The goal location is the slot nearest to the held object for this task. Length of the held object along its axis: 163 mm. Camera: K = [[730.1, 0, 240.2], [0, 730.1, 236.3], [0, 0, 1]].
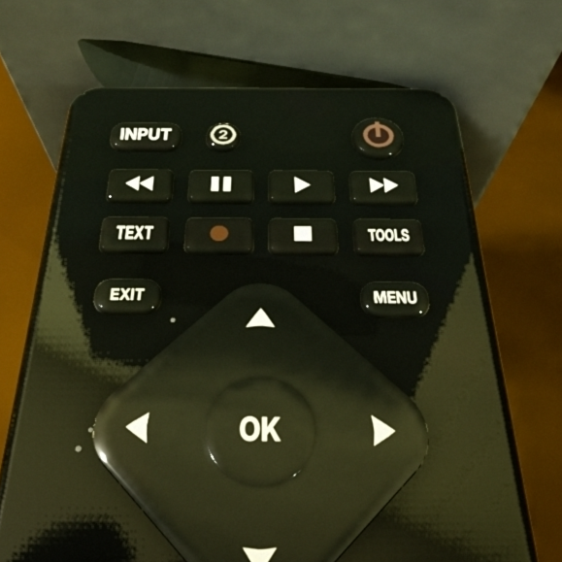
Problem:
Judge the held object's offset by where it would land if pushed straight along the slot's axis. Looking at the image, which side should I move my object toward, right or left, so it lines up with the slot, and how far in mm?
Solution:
Left, 1.6 mm
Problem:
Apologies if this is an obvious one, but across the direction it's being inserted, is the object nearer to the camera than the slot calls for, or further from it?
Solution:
nearer
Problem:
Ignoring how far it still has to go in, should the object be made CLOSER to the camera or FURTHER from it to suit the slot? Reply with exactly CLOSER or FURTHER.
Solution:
FURTHER
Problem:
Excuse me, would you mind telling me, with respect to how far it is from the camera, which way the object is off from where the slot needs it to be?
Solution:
Too near the camera
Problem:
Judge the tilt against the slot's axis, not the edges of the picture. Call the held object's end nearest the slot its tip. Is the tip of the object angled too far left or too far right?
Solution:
Too far left
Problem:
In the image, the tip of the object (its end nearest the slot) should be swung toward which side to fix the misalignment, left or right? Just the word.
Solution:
right
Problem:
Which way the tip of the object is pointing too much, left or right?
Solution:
It points too much to the left.
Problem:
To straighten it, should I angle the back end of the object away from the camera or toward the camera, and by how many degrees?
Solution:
Away from the camera, 8 degrees
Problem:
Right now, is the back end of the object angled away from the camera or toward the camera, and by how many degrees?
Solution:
Toward the camera, 8 degrees
